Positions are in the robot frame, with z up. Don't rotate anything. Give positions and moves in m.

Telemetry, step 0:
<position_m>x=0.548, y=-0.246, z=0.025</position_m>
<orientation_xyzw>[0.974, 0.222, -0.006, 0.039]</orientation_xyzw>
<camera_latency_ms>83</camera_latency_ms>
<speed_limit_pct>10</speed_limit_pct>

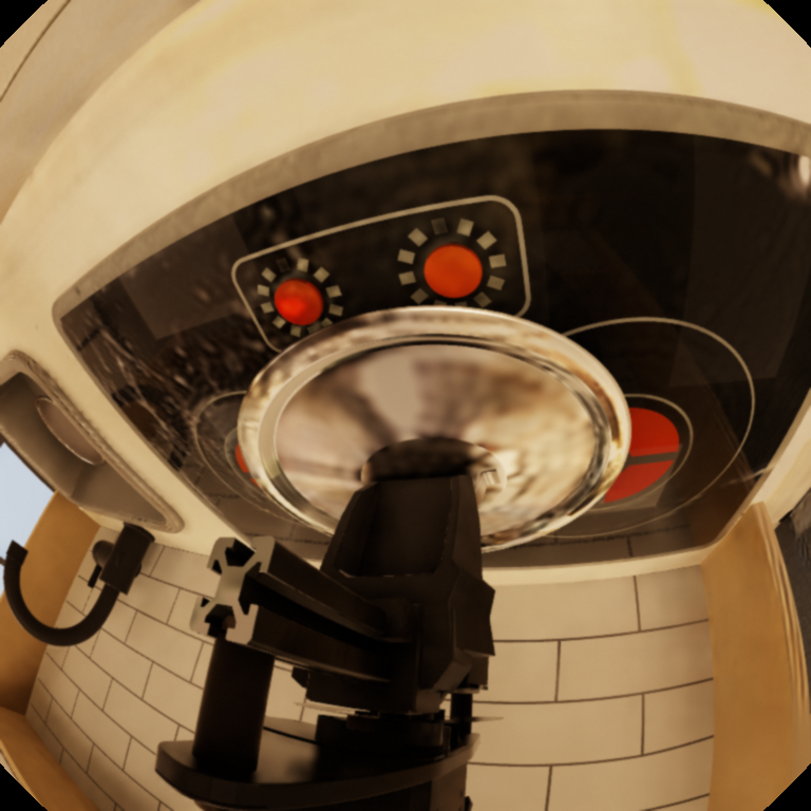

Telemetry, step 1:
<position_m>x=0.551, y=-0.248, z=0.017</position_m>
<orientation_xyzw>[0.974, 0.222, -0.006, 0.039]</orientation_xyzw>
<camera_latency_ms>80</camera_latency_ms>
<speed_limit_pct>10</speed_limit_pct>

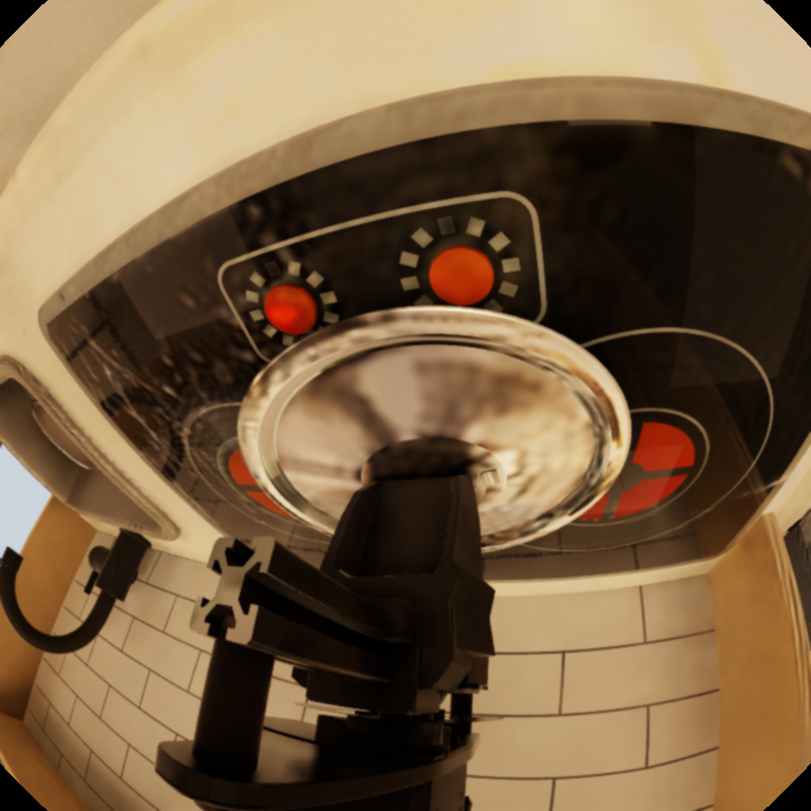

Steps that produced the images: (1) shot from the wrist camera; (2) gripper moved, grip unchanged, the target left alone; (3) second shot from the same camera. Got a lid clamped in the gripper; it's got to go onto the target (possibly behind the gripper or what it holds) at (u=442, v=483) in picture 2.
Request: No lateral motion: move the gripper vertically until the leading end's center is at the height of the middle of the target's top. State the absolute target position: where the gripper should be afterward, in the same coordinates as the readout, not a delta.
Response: x=0.551, y=-0.248, z=0.008
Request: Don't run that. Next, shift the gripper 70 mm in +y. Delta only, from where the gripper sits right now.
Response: x=0.000, y=0.070, z=0.000
